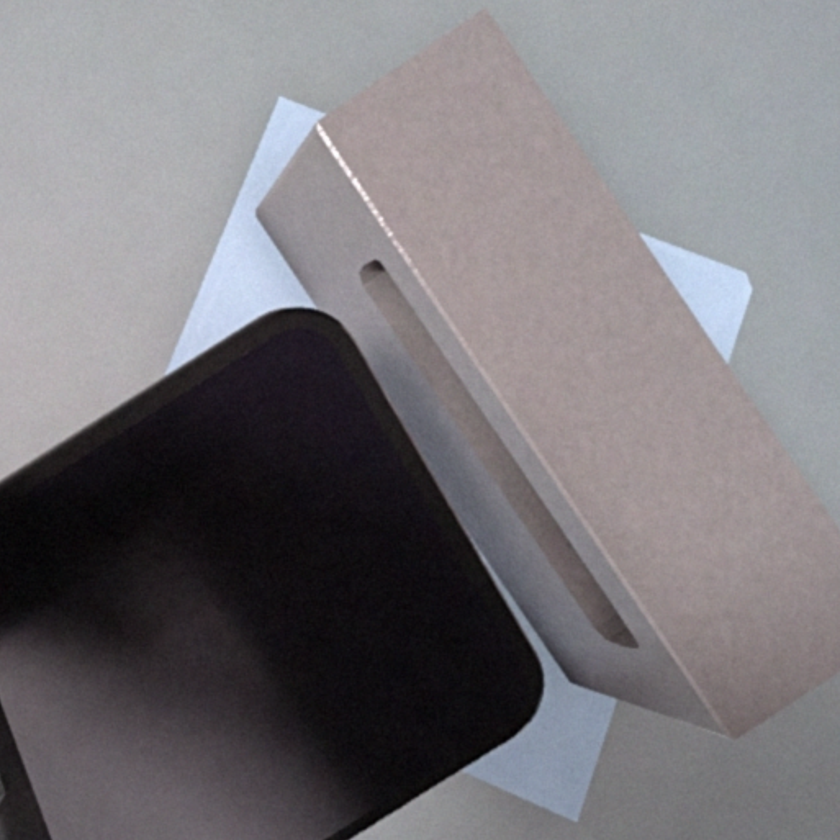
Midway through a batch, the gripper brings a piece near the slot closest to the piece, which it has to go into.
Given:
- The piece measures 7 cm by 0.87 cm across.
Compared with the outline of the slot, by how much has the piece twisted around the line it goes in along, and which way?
Clockwise, 6.4°.
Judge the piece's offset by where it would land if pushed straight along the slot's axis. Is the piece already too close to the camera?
Yes
